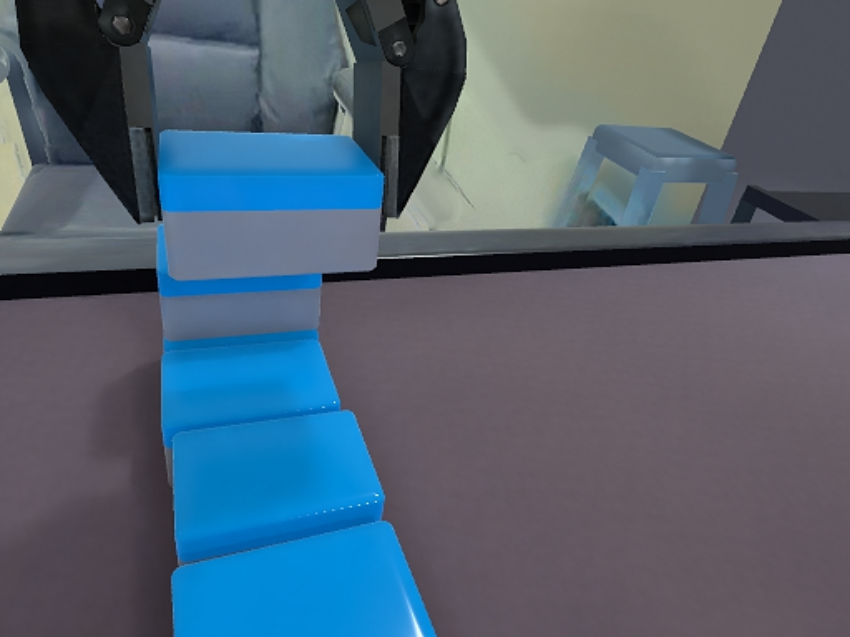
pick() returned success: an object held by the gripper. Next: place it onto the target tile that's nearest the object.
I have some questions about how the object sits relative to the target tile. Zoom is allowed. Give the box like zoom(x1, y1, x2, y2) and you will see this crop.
zoom(120, 40, 550, 470)
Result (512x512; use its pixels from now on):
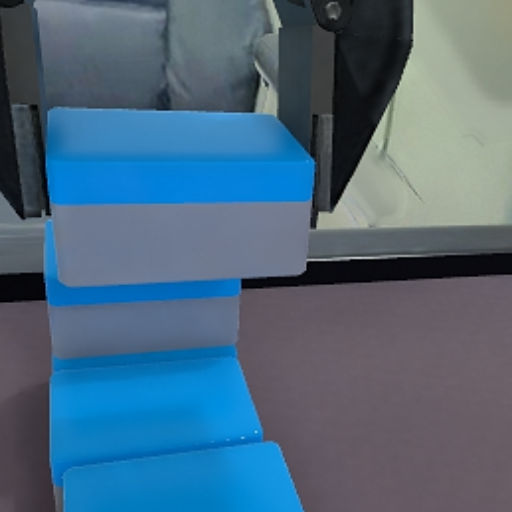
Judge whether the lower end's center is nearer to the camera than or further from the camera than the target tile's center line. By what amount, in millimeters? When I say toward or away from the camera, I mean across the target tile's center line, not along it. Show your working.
Lower end at [179, 247], target tile at [154, 400]
Gap along the axis ≈ 46.2 mm
Pushed straight on, it lands at [179, 403]
Its miss has a component of 4.4 px nearer to the camera
Scale that way ≈ 2.37 px/mm
Offset = 4.4 / 2.37 = 1.9 mm
Answer: nearer, 1.9 mm
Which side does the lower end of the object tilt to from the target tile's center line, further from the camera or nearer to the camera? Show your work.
Lower end at [179, 247]
20 mm back along its center line: [178, 162]
If it were straight, that would be at [179, 163]
The difference has a component of 1.1 px further from the camera
At about 1.66 px/mm, that's 1.1 / 1.66 = 0.7 mm
Its top leans asin(0.7 / 20) = 2° that way, so its lower end points nearer to the camera
Answer: nearer
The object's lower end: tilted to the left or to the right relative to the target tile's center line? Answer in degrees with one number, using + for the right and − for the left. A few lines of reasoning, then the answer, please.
Lower end at [179, 247]
20 mm back along its center line: [178, 162]
If it were straight, that would be at [179, 163]
The difference has a component of 1.4 px to the left
At about 4.79 px/mm, that's 1.4 / 4.79 = 0.3 mm
Its top leans asin(0.3 / 20) = 1° that way, so its lower end points to the right
Answer: 1
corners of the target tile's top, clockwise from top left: [49, 368], [237, 353], [265, 433], [49, 460]
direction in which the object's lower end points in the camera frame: [-0.12, 0.85, 0.51]
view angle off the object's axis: 65°
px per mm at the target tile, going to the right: 3.9
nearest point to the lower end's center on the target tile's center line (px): [151, 242]
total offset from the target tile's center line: 6.4 mm
